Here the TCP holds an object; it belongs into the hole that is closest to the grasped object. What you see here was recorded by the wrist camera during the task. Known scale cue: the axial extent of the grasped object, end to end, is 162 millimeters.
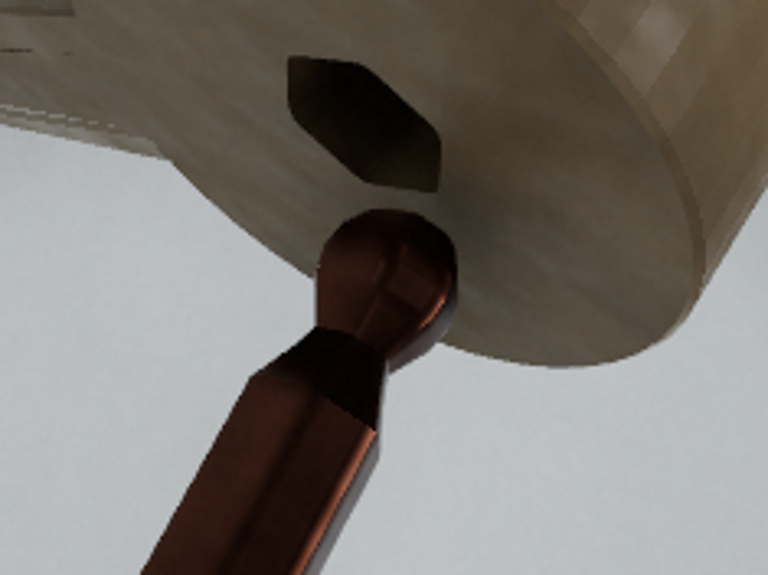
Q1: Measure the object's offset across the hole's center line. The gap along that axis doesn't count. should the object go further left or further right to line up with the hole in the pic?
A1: further left

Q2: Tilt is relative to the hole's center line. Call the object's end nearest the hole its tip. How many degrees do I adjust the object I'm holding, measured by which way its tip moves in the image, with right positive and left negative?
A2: 5.8°

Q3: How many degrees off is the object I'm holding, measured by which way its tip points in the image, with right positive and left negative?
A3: -5.8°

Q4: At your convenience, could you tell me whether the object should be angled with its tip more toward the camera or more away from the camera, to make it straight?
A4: Away

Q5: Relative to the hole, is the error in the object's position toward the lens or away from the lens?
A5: Away from the lens
